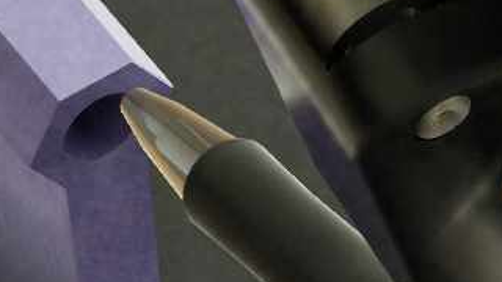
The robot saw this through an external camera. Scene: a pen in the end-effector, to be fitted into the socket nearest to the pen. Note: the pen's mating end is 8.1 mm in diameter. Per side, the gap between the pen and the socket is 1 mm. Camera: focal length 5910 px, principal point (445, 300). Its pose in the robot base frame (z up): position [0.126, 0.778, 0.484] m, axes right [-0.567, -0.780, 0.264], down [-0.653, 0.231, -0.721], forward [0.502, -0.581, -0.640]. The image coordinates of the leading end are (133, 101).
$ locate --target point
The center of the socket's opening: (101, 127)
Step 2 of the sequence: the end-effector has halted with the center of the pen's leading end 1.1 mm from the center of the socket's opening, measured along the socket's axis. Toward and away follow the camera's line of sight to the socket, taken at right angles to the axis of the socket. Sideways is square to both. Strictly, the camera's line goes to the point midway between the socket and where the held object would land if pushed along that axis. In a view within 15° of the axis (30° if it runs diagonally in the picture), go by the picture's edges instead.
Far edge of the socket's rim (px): (118, 146)
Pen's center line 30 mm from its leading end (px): (291, 239)
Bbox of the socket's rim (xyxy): [63, 92, 139, 162]
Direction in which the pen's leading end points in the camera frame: [-0.60, -0.52, 0.60]
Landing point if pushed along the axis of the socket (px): (128, 95)
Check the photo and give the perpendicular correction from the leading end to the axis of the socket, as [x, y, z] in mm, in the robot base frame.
[0.0, 2.5, -4.2]
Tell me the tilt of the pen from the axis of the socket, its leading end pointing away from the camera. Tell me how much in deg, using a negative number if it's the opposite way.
7
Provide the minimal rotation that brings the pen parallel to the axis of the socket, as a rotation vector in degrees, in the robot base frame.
[0, -10, 0]
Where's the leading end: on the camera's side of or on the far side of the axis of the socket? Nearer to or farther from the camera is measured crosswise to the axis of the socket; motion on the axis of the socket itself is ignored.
Camera's side
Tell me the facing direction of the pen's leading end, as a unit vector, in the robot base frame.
[0.99, 0.00, -0.17]
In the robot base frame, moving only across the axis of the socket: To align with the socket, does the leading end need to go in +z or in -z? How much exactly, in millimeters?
-z, 4.2 mm
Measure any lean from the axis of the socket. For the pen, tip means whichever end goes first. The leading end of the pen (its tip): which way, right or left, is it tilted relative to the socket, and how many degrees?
Left, 6°
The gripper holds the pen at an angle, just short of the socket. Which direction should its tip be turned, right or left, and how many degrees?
Right, 6 degrees
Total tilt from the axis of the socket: 10°
